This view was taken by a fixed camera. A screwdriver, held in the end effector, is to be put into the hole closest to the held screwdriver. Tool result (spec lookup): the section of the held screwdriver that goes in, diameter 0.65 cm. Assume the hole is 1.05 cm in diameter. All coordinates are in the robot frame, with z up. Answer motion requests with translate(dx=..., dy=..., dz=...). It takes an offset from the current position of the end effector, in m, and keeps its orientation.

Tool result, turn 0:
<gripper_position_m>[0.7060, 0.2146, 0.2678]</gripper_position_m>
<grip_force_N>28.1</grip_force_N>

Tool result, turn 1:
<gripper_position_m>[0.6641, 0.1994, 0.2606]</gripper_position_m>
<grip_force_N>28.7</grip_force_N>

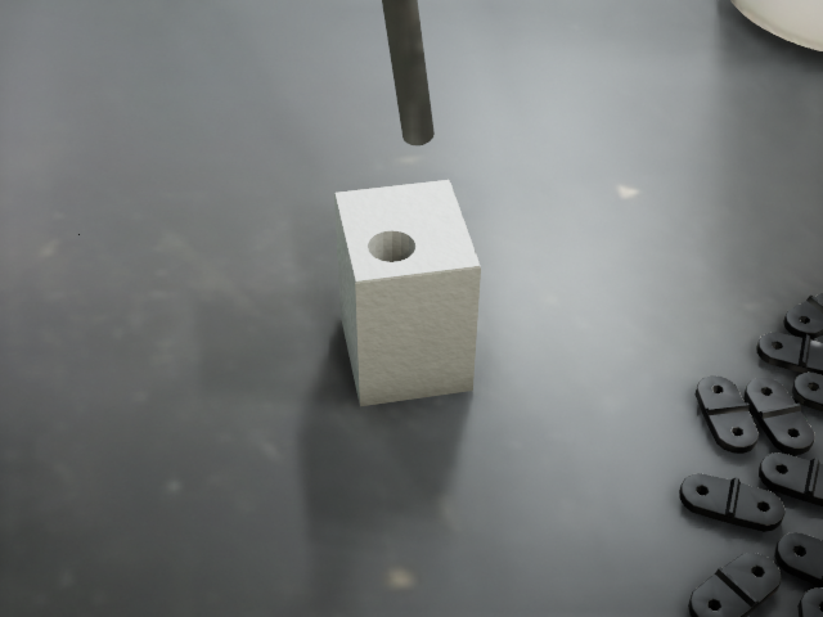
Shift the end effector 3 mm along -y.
translate(dx=0.0000, dy=-0.0030, dz=0.0000)
